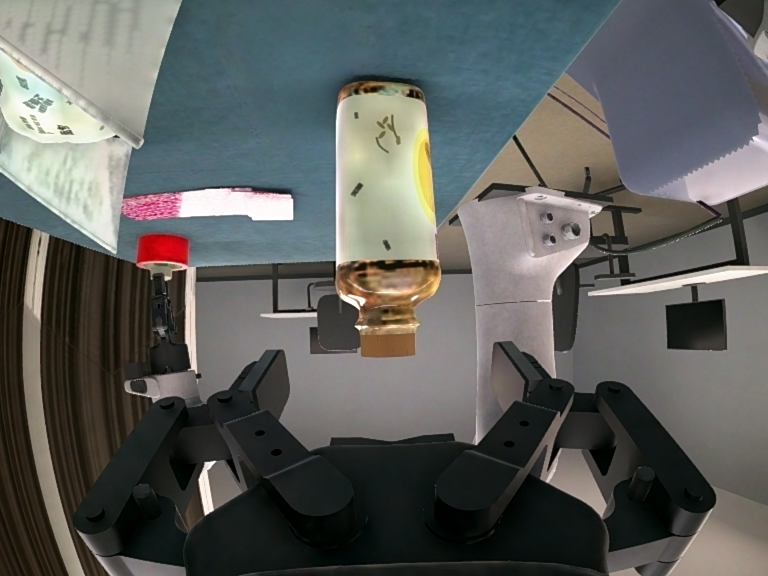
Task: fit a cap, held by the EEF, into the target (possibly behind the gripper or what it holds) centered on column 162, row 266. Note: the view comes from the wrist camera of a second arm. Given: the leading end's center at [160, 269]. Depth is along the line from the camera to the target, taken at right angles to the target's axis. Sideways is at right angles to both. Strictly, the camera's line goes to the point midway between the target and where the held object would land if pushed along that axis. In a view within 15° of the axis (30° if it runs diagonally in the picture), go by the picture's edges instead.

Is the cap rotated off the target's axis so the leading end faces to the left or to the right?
left

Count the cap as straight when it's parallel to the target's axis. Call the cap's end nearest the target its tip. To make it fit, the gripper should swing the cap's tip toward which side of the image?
Right

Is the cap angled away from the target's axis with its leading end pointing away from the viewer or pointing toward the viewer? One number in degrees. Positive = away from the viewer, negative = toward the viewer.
5.3

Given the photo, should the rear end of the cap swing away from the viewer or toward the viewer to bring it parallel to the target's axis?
away

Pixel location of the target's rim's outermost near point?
[162, 262]

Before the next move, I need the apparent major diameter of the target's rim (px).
39 px

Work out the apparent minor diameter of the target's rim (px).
7 px

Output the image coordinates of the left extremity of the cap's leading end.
[150, 269]

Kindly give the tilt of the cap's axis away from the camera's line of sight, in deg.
75.9°

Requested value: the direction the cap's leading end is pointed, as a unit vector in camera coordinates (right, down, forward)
[-0.16, -0.98, 0.13]

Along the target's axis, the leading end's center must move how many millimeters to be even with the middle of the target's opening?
5 mm

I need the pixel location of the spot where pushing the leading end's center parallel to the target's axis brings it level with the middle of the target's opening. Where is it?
[161, 266]
